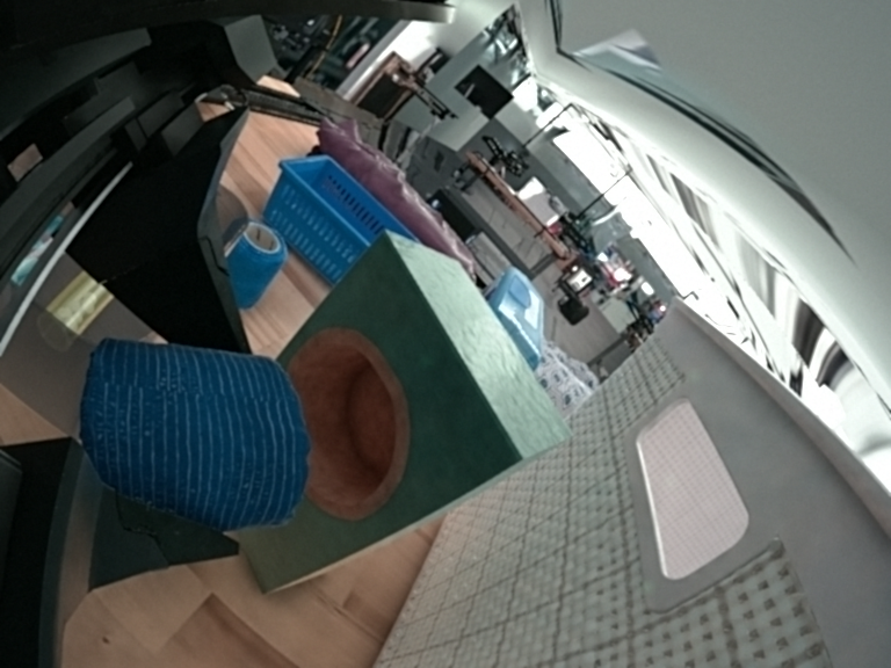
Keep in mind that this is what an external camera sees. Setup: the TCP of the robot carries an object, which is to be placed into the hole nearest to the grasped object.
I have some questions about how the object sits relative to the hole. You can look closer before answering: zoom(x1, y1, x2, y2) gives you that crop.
zoom(0, 178, 490, 668)
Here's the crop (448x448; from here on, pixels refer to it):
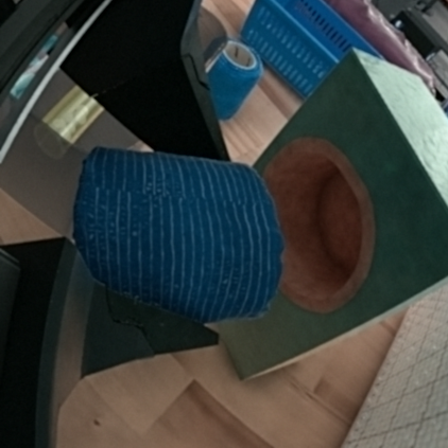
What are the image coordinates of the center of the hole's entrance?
(304, 225)
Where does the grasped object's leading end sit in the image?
(253, 243)
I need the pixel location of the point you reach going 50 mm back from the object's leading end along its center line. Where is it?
(94, 233)
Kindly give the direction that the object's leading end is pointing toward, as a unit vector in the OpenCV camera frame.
[0.71, 0.14, 0.69]
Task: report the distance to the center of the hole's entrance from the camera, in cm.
13.9 cm
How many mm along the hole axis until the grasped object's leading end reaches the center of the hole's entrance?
24.1 mm
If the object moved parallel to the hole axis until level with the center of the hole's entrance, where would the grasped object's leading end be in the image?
(309, 237)
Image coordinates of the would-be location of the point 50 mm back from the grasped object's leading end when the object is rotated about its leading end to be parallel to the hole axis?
(96, 252)
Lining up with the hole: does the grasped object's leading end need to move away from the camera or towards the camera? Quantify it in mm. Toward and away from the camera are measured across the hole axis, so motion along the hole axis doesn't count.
away, 2.1 mm
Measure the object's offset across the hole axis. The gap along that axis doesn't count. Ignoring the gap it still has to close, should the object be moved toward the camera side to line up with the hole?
No
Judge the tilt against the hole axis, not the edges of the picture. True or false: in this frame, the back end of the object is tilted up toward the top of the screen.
True
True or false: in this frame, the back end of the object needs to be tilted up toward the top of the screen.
False
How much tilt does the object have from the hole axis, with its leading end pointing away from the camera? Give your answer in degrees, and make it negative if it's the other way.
-11
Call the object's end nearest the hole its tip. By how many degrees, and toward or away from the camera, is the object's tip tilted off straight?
11 degrees, toward the camera.
